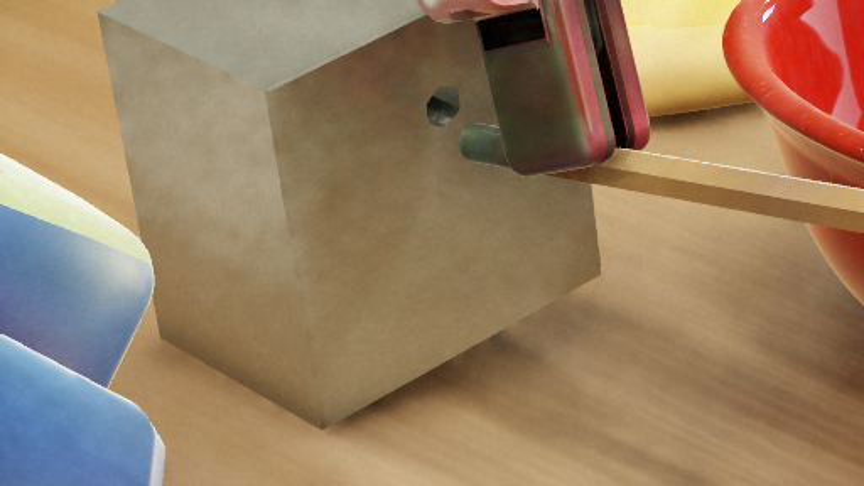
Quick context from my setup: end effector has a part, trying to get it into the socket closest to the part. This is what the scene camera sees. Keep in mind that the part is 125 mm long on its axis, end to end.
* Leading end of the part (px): (471, 141)
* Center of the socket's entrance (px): (443, 106)
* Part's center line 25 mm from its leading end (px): (569, 159)
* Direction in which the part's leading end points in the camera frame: [-0.65, -0.14, 0.75]
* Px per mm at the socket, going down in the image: 5.7
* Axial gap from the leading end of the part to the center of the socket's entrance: 11.6 mm
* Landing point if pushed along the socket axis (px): (428, 122)
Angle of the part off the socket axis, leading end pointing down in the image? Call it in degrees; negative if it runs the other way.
10
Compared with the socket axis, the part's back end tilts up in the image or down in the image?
Up
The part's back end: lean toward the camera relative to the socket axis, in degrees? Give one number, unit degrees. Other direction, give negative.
4
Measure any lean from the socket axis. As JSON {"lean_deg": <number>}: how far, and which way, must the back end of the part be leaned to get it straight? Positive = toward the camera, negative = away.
{"lean_deg": -4}
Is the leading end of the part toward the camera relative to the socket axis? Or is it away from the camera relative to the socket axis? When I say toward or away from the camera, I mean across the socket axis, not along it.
Toward
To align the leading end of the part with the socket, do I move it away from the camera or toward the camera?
Away
